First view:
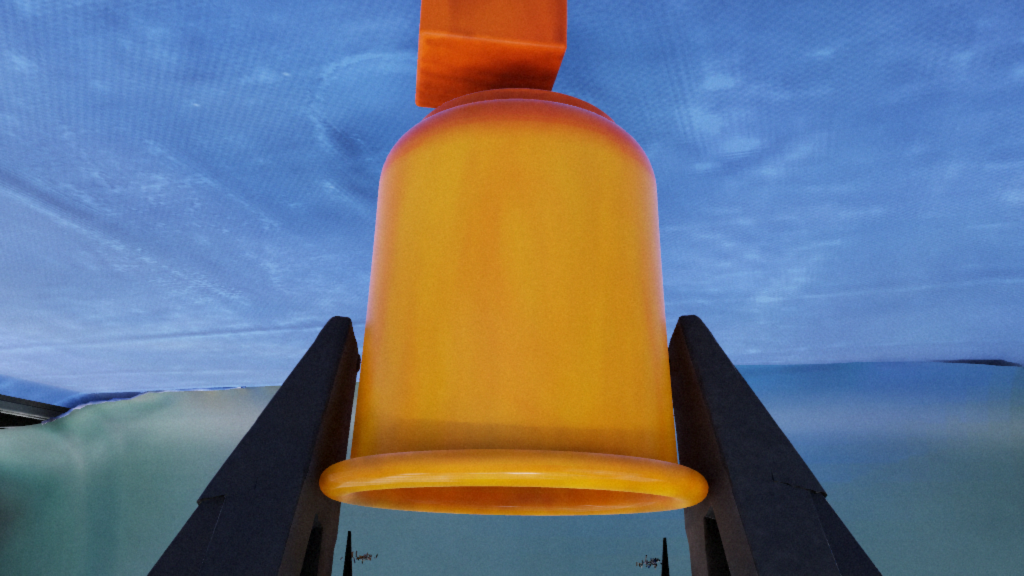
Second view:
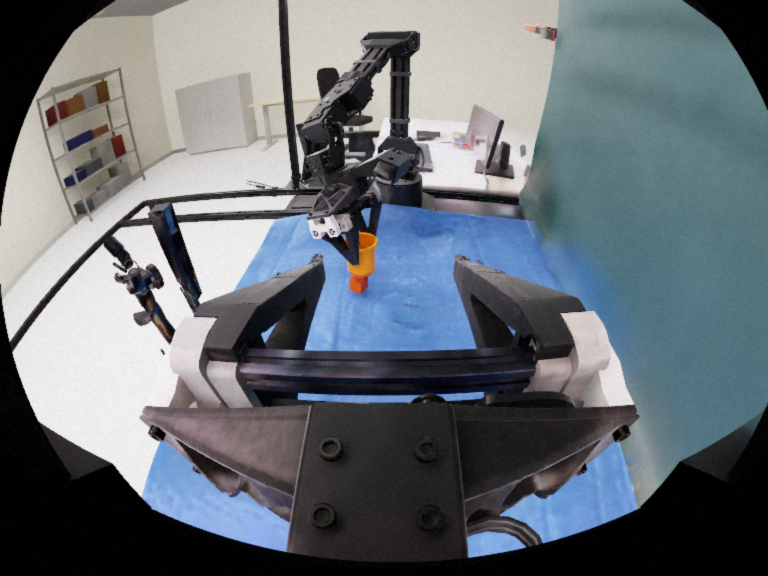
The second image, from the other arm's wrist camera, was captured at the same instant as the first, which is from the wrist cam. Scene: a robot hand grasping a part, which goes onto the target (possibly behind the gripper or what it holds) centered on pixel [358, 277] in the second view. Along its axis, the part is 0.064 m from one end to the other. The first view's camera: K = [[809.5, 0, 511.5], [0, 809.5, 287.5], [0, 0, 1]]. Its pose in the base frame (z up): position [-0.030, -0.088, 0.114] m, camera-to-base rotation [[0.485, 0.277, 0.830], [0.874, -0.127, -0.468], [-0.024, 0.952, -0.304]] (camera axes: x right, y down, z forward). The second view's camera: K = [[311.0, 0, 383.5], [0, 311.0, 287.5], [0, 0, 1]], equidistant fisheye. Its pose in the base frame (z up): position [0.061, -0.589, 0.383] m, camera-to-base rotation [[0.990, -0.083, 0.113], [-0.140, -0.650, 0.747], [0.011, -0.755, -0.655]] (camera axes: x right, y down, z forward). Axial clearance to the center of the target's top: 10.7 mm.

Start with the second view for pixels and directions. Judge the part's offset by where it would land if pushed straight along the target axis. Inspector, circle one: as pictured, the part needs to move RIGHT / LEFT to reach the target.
Left
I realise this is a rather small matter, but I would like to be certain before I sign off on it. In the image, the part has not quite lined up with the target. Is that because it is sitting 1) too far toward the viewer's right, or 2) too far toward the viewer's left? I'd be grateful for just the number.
1
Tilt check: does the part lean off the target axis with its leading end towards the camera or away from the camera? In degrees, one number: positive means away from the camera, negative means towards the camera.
-1
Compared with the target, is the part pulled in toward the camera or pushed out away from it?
Pushed out
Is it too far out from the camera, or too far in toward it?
Too far out from the camera, 3.6 mm.
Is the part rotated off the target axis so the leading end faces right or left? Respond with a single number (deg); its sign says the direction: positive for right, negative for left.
+1
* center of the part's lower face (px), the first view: (518, 145)
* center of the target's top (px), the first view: (486, 80)
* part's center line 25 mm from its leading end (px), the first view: (516, 272)
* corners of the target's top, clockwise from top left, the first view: (417, 32), (569, 48), (543, 121), (413, 108)
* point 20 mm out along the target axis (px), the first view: (482, 180)
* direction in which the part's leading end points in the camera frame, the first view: [0.02, -0.94, 0.33]
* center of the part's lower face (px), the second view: (362, 271)
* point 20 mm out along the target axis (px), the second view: (358, 268)
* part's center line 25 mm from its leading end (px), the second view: (361, 259)
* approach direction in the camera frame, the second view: [-0.01, 0.76, 0.66]
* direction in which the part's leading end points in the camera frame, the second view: [0.01, 0.77, 0.64]
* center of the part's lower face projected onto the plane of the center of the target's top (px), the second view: (362, 276)
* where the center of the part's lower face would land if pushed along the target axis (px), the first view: (519, 94)
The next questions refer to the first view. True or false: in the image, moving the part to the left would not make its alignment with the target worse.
True
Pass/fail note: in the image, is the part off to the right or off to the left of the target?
Off to the right
